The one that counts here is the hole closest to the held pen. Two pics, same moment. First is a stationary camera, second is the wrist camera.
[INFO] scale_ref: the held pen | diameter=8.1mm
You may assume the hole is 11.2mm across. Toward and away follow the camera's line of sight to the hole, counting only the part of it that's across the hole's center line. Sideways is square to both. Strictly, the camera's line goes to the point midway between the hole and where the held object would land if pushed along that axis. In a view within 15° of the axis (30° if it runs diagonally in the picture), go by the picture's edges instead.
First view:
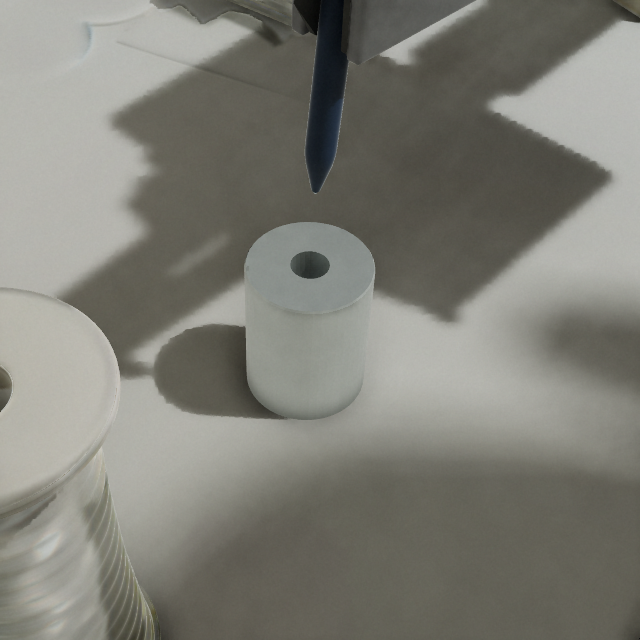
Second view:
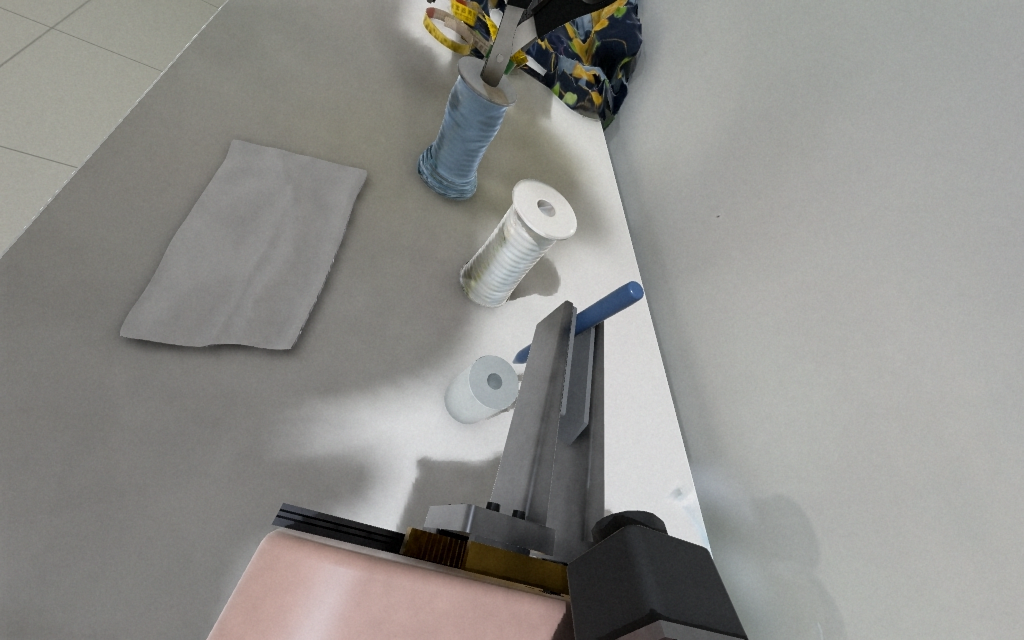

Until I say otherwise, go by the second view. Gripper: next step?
Tilt the held pen's back end 2.4 degrees up in the image and 4.3 degrees away from the camera, pivoting on its leading end. Shift the held pen 3.1 mm down in the image. Then push it straight in.
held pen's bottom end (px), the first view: (315, 194)
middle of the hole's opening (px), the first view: (310, 264)
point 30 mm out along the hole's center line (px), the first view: (313, 182)
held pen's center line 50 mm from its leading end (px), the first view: (337, 17)
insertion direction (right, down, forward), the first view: [-0.04, 0.68, 0.73]
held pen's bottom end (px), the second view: (512, 362)
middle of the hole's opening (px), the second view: (494, 381)
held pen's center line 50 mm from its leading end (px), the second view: (559, 335)
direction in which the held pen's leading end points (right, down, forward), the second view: [-0.45, 0.37, 0.82]
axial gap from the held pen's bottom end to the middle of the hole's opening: 28.7 mm
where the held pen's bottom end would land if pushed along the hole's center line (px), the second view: (492, 377)
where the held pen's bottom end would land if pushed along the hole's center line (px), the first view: (311, 272)

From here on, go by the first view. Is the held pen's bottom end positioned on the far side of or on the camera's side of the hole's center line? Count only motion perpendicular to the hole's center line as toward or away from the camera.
camera's side

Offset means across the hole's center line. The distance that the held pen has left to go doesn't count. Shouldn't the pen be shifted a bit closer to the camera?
No
